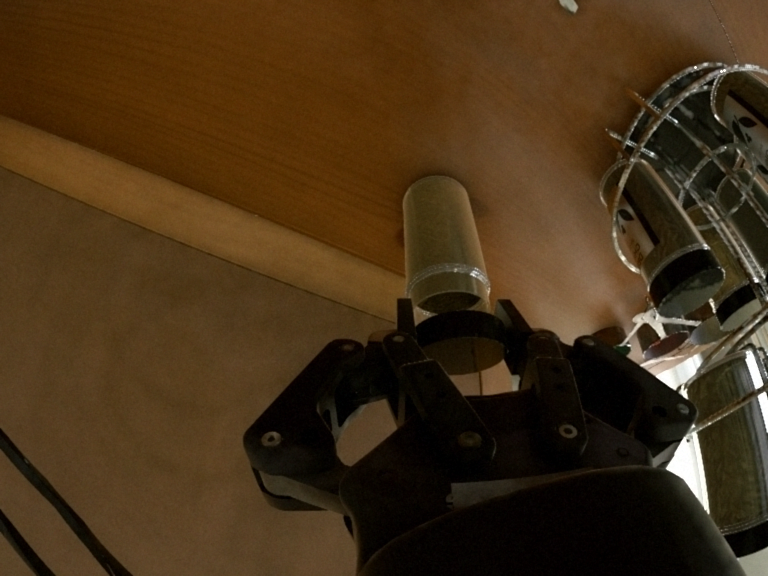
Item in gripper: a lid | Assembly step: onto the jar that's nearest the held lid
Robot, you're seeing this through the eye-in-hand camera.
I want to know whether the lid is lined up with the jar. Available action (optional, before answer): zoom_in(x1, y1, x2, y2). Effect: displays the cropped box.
zoom_in(360, 250, 530, 420)
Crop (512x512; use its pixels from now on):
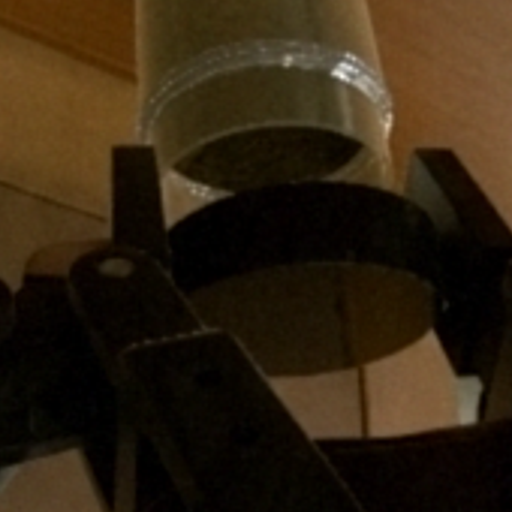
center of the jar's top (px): (272, 195)
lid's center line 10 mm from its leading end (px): (300, 313)
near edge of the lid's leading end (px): (287, 181)
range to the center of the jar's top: 16.9 cm

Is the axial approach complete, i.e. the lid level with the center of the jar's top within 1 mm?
no
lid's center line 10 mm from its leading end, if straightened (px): (301, 312)

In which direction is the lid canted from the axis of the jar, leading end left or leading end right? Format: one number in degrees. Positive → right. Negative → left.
1

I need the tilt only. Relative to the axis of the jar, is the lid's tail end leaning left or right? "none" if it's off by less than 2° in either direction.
none
